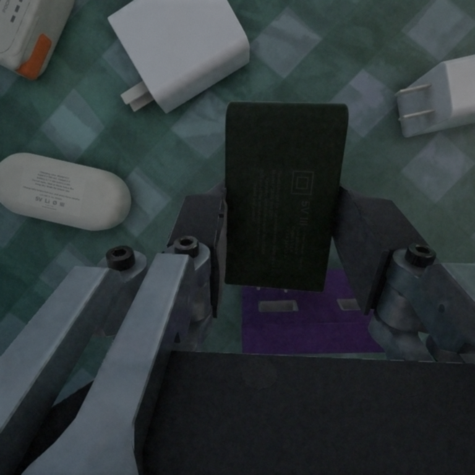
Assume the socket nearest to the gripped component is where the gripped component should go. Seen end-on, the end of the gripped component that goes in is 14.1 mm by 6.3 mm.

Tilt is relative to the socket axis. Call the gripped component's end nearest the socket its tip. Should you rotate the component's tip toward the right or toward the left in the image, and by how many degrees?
Toward the right, 3°

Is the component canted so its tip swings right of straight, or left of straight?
Left

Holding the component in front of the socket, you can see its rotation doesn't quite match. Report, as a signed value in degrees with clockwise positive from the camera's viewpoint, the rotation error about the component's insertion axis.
+7 degrees

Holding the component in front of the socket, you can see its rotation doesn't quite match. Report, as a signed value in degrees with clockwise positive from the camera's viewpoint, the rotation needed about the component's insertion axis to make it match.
-7 degrees

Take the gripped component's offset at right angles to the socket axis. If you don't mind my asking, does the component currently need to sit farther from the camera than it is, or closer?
closer

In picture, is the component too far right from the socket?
No

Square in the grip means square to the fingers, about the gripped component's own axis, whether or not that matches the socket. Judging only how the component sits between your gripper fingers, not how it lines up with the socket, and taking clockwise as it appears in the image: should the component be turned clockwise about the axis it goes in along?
No

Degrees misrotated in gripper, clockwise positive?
+5°

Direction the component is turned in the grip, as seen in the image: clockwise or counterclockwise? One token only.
clockwise
